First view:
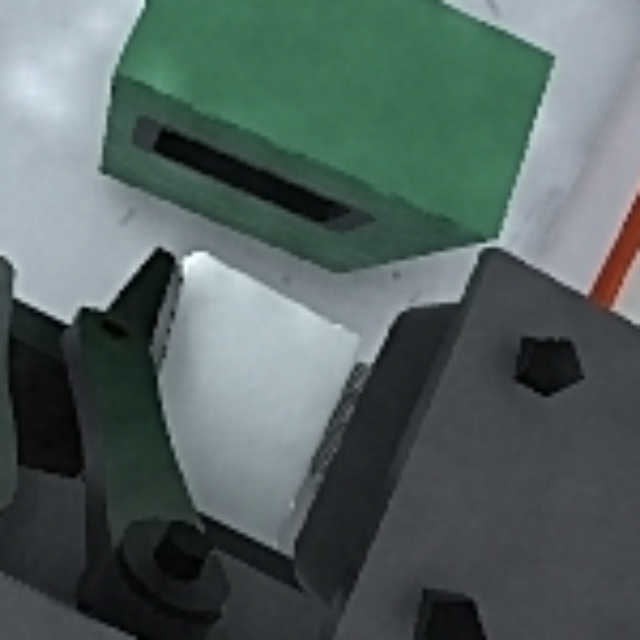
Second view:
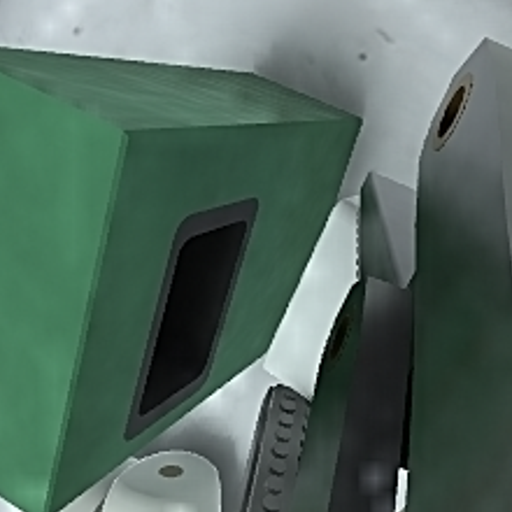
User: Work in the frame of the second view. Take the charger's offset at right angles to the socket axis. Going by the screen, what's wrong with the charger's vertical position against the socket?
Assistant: It's high
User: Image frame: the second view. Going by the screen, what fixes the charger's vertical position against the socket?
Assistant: Bring it lower
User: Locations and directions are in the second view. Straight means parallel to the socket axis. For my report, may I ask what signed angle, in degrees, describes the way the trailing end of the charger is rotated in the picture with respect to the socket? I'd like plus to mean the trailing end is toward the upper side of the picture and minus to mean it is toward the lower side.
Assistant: -6°
